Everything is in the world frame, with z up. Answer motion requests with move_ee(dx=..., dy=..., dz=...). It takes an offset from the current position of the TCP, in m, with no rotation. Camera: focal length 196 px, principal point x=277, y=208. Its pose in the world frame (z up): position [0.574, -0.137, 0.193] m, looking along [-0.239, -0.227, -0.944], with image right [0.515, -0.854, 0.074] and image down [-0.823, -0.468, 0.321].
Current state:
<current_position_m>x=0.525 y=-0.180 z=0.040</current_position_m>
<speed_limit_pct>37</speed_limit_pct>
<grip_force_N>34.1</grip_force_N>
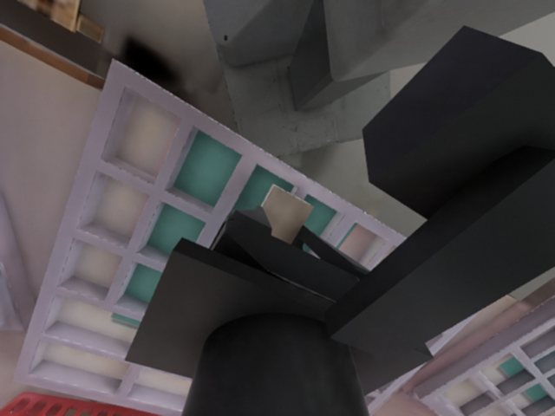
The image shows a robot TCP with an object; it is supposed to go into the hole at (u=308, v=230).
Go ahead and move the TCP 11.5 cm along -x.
move_ee(dx=-0.115, dy=0.000, dz=0.000)
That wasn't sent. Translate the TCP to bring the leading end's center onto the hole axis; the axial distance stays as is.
move_ee(dx=0.005, dy=-0.032, dz=0.000)
